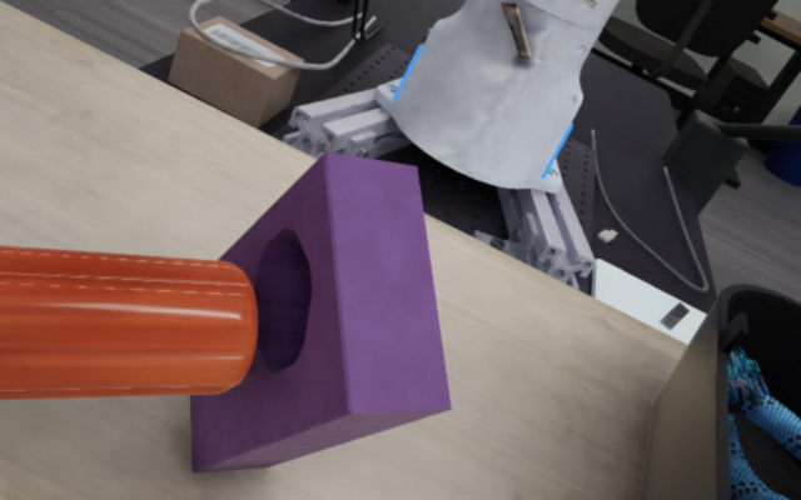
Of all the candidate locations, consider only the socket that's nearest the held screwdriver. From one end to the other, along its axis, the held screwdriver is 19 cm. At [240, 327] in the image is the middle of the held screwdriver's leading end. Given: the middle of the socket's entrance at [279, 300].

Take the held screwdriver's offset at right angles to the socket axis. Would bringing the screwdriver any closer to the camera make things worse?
No

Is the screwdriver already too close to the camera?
No

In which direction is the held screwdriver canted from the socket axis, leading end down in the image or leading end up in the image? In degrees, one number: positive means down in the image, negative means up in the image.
-0.2

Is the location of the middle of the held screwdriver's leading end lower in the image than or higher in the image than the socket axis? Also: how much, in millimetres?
Lower, 6.4 mm

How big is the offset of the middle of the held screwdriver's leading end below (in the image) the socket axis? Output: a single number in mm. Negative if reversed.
+6.4
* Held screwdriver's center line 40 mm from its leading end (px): [46, 323]
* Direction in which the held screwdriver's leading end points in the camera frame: [0.84, 0.08, 0.54]

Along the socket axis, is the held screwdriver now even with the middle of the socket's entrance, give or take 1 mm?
No
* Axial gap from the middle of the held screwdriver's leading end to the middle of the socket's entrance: 6.7 mm
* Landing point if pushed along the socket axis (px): [268, 328]
